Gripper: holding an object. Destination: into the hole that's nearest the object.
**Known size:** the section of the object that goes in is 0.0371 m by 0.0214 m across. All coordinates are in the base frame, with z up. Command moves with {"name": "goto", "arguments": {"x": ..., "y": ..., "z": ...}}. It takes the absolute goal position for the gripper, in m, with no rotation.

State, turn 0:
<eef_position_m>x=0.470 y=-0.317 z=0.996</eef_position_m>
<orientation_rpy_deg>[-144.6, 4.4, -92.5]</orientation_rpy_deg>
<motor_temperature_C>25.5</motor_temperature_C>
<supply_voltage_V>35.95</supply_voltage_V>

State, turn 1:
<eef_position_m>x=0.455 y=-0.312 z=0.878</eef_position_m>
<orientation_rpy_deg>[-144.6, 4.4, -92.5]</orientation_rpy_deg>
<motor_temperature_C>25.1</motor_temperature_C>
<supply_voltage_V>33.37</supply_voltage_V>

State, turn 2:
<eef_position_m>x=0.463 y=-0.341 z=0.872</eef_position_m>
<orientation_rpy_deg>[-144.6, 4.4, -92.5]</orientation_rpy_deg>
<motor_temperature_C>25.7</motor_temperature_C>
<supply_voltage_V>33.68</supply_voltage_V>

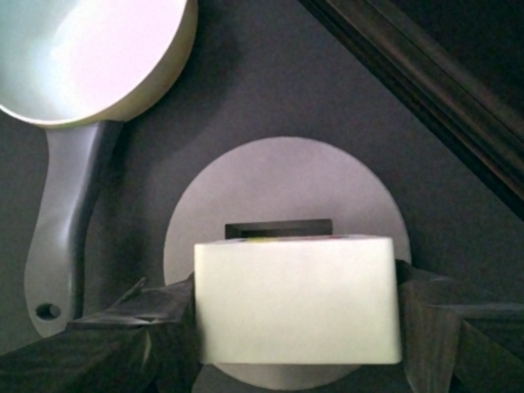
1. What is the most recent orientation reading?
[-144.6, 4.4, -92.5]
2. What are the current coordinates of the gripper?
x=0.463 y=-0.341 z=0.872
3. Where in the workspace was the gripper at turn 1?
x=0.455 y=-0.312 z=0.878
